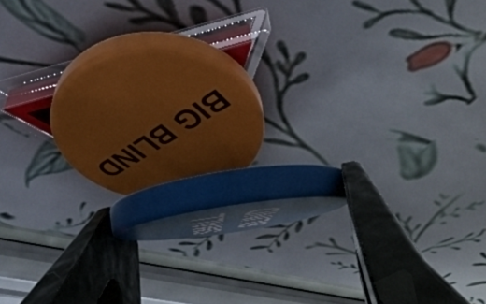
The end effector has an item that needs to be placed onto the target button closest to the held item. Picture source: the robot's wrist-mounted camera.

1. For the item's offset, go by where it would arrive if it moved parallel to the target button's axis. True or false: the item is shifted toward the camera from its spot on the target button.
True

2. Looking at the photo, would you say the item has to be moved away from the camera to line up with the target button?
Yes

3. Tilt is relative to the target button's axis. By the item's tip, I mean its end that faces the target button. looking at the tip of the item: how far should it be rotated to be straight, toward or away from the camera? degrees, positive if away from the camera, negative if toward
+28°

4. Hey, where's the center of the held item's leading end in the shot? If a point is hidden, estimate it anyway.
[228, 194]

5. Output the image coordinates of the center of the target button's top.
[159, 137]

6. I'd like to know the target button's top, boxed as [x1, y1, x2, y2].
[49, 48, 264, 201]

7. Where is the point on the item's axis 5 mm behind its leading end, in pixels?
[231, 218]

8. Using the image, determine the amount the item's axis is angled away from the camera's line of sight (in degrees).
80

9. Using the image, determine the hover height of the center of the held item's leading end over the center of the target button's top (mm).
18.3

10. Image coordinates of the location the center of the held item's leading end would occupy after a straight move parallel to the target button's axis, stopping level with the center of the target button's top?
[224, 132]
